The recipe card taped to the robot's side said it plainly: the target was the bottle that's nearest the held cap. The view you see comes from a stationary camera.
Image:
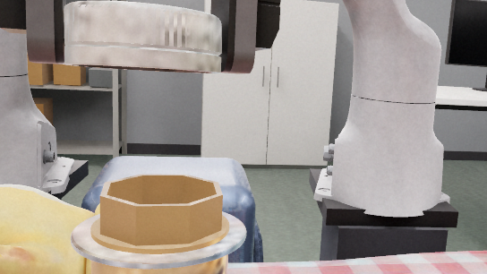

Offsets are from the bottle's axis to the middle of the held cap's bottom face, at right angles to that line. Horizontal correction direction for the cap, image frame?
right

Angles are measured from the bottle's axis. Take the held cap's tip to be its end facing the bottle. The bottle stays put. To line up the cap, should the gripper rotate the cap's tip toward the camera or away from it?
Rotate the tip 6° away from the camera.
